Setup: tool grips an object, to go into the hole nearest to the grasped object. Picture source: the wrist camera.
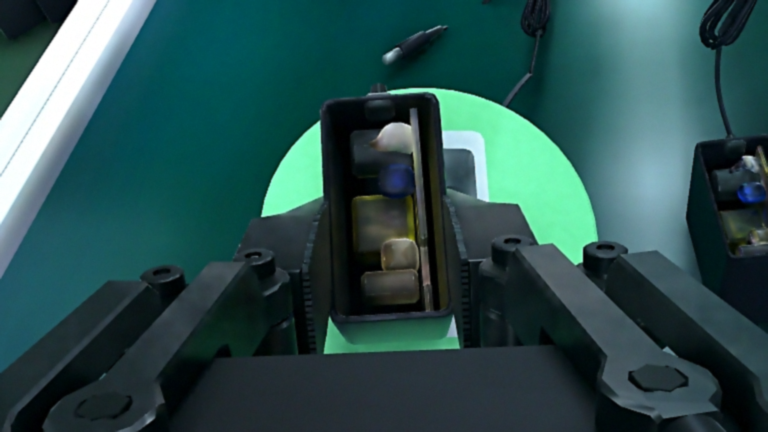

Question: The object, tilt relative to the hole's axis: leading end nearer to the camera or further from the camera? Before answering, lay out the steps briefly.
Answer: If it were straight, the object would be seen about 24° from end-on
It's seen about 13° from end-on
Its rear end leans 24 - 13 = 11° nearer to the camera, so its leading end points further from the camera
Answer: further

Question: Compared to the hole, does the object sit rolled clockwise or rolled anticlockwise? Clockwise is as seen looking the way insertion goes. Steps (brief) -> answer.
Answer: Across its leading end, its midline runs from [340, 249] to [441, 242]
Matched to the hole, that would run from [340, 247] to [442, 245]
So it's rolled about 3° anticlockwise
Answer: anticlockwise

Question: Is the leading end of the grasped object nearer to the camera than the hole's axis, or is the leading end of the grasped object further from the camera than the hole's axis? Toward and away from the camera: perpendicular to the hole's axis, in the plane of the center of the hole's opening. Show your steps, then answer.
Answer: Leading end at [391, 246], hole at [429, 227]
Gap along the axis ≈ 15.4 mm
Pushed straight in, it lands at [388, 268]
Its miss has a component of 46.9 px nearer to the camera
Scale that way ≈ 3.29 px/mm
Offset = 46.9 / 3.29 = 14.3 mm
Answer: nearer
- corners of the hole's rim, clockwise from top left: [378, 148], [473, 148], [485, 314], [381, 315]
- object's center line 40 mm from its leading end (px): [385, 202]
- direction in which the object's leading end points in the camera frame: [0.04, 0.27, 0.96]
